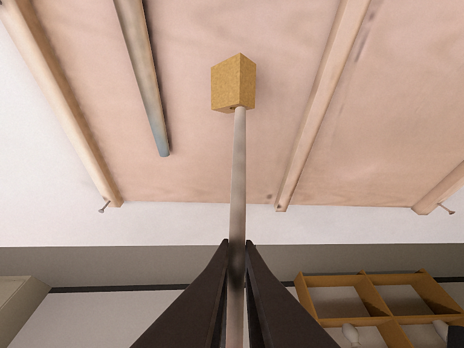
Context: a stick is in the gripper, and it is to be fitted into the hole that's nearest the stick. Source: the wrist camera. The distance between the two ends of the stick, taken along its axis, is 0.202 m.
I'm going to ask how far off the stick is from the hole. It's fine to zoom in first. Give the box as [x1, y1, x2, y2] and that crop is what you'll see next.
[170, 80, 270, 180]
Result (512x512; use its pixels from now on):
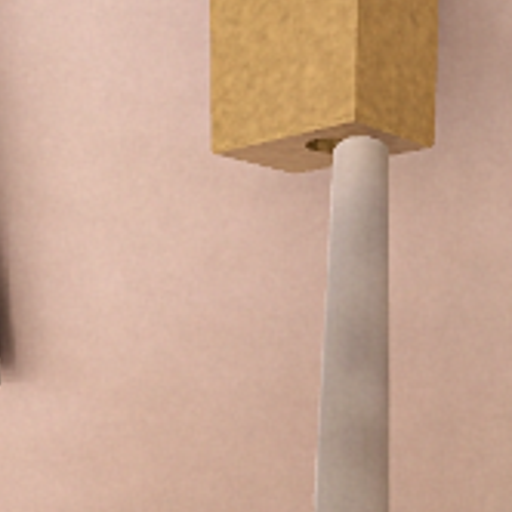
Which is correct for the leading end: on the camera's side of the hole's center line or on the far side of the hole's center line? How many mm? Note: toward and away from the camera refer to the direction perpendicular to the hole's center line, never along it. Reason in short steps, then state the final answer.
Leading end at (361, 152), hole at (336, 145)
Gap along the axis ≈ 3.0 mm
Pushed straight in, it lands at (361, 130)
Its miss has a component of 15.3 px towards the camera
Scale that way ≈ 1.78 px/mm
Offset = 15.3 / 1.78 = 8.6 mm
Final answer: 8.6 mm to the camera's side
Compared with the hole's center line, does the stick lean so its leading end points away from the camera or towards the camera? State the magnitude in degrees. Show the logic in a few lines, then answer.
If it were straight, the stick would be seen about 77° from end-on
It's seen about 59° from end-on
Its rear end leans 77 - 59 = 18° towards the camera, so its leading end points away from the camera
Final answer: 18° away
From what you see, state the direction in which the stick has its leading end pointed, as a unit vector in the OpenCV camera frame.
[0.03, -0.99, 0.16]
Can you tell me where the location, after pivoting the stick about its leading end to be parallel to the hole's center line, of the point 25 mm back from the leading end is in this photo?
(357, 329)
